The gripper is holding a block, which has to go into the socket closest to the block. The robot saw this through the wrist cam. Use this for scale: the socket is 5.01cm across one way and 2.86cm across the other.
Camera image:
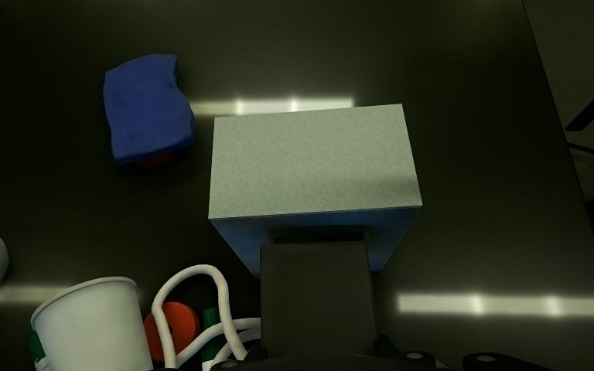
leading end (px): (311, 248)
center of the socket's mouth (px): (319, 243)
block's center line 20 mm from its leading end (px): (314, 293)
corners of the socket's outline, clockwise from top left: (267, 238), (371, 231), (365, 248), (274, 253)
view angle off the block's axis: 76°
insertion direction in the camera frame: [-0.04, -0.90, 0.43]
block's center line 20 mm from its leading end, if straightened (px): (314, 293)
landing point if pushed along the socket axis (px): (310, 232)

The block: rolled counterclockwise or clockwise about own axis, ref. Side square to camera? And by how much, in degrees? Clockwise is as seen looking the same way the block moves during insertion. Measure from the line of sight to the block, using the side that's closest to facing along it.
6° clockwise

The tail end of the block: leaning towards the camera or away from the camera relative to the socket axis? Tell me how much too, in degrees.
2° away

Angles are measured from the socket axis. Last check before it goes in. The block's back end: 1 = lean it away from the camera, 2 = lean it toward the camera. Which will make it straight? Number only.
2

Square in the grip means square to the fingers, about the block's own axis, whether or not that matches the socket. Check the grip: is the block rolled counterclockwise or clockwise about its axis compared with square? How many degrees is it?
7° clockwise

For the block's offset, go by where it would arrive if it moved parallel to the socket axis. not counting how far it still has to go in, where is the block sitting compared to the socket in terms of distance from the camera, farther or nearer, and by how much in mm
nearer, 19 mm

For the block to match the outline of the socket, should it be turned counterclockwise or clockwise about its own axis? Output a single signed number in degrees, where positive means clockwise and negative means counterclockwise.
-7

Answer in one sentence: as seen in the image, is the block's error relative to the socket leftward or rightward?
Its error is leftward.

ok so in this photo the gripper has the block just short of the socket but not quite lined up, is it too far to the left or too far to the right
too far to the left
